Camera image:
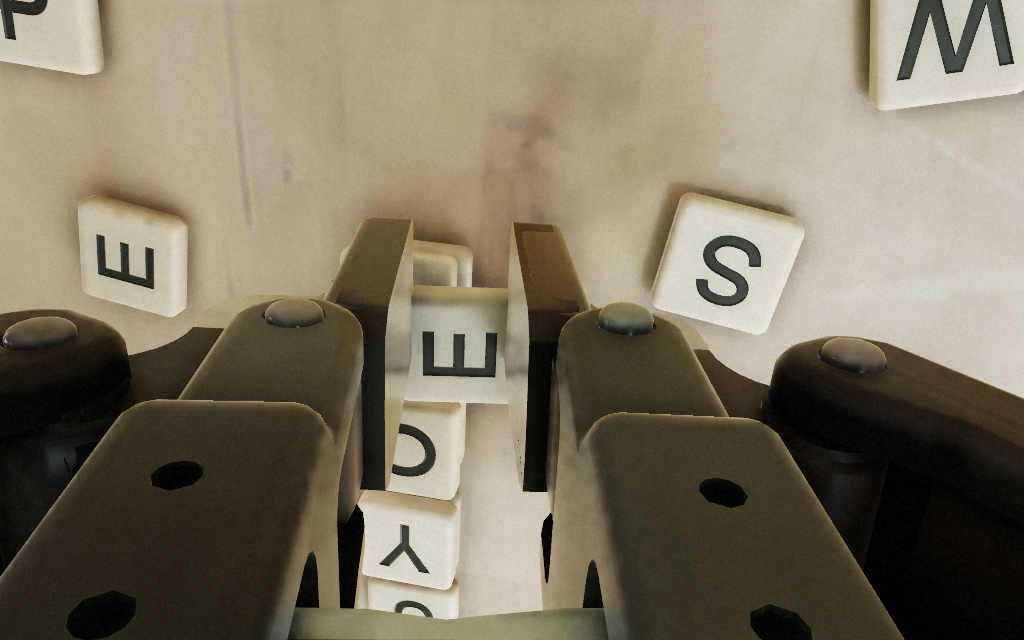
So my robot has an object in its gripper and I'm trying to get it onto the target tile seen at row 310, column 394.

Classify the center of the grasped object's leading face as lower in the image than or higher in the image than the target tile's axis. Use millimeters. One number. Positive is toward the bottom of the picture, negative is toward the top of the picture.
1
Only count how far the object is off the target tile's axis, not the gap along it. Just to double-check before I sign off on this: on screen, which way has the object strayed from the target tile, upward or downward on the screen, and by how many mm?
Downward, 1 mm
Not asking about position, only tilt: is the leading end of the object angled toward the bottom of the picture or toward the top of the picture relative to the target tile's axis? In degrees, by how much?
up, 6°
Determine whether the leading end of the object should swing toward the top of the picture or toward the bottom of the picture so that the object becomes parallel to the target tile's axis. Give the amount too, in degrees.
down, 6°
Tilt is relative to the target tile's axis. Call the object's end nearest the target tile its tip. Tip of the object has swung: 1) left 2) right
1
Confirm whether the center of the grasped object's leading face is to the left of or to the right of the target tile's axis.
right
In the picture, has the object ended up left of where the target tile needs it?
No
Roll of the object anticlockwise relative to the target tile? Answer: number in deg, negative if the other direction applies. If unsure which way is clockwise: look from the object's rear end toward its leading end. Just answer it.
0
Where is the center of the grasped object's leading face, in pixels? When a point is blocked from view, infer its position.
x=461, y=339
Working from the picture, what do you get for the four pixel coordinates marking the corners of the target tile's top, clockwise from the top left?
x=336, y=249, x=451, y=263, x=449, y=369, x=341, y=353
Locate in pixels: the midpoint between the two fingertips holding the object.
x=462, y=291
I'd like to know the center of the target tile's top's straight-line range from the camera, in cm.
12.8 cm
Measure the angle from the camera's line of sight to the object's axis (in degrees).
32°
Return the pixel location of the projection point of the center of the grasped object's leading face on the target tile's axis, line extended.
x=382, y=325
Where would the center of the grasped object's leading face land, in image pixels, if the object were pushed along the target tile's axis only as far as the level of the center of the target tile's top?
x=470, y=323
